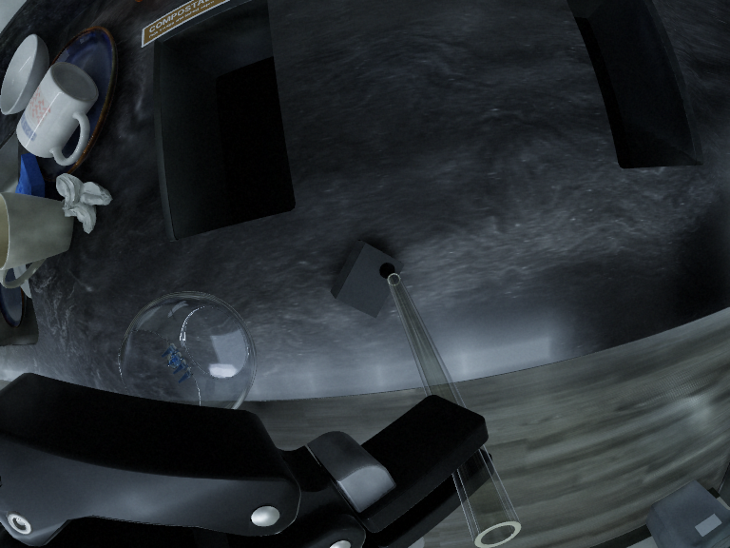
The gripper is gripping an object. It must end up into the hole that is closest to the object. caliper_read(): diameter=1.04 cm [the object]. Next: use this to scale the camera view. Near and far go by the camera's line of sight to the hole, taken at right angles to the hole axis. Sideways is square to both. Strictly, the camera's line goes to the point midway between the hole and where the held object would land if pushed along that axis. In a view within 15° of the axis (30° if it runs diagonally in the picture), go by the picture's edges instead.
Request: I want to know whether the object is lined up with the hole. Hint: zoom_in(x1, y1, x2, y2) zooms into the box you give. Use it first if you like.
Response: zoom_in(350, 210, 450, 310)
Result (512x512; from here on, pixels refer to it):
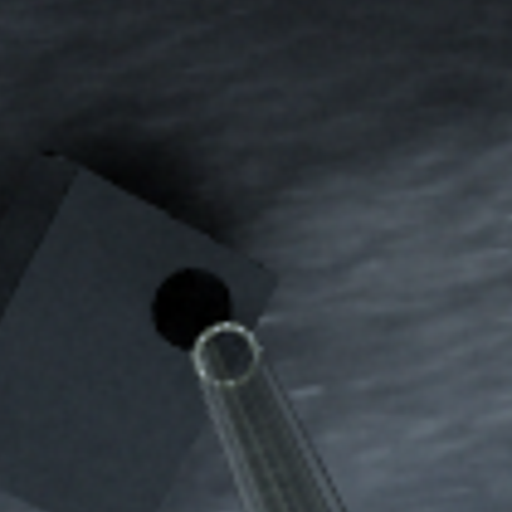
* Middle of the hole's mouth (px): (192, 309)
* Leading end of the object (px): (226, 355)
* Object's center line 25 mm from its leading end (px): (247, 403)
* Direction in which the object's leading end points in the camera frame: [-0.03, -0.24, 0.97]
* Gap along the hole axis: 2.3 mm
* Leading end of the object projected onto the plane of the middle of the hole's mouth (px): (221, 353)
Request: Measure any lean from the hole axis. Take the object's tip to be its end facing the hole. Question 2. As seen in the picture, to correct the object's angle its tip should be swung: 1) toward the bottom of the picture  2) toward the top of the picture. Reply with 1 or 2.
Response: 1
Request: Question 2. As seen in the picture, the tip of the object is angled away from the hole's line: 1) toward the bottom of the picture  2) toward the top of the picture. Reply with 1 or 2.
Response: 2
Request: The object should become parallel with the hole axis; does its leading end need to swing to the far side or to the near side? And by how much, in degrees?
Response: Near side, 8.9 degrees
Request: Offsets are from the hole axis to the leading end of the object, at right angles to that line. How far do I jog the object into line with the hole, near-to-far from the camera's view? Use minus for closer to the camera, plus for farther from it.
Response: -7.1 mm
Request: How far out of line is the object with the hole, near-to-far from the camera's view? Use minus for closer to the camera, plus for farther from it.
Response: +7.1 mm
